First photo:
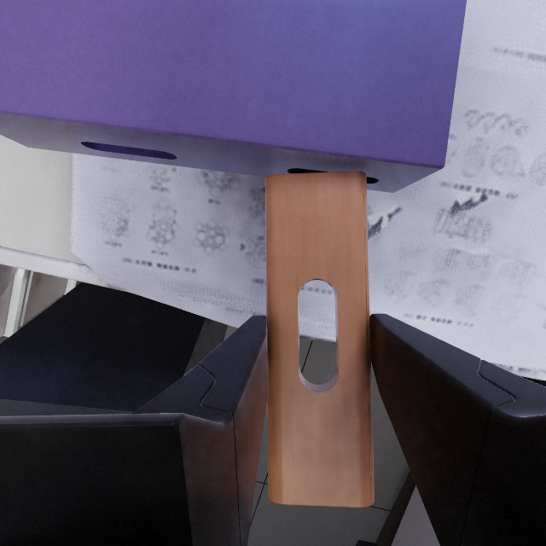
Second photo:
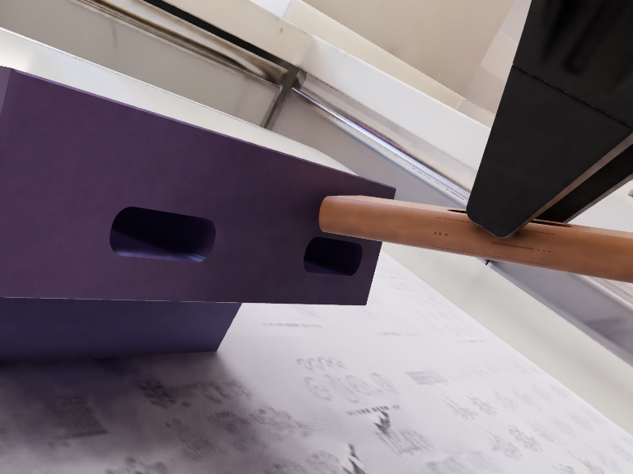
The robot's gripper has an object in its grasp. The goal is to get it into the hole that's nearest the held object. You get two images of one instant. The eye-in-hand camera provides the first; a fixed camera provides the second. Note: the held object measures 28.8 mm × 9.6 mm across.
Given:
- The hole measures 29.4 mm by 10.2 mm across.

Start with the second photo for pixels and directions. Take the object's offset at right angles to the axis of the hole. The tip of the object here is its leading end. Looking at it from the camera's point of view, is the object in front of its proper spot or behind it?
front
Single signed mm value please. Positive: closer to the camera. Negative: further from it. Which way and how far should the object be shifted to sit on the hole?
-7.8
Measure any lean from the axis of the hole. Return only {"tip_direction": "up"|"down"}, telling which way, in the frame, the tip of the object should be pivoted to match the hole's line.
{"tip_direction": "up"}
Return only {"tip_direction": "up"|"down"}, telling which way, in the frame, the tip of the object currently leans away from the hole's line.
{"tip_direction": "down"}
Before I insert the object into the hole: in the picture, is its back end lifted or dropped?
Lifted
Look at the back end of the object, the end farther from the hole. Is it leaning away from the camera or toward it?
Away
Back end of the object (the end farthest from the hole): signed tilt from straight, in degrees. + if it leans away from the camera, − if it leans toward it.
6.9°
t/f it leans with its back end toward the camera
false
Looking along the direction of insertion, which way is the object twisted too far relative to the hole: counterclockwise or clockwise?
counterclockwise
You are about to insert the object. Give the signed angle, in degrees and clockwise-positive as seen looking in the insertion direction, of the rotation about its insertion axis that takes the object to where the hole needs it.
+7.2°
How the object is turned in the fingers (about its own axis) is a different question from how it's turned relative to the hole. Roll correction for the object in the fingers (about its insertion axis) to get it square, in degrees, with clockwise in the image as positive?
6.2°
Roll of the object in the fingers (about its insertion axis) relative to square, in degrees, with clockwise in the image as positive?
-6.2°
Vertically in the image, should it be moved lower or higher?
Lower
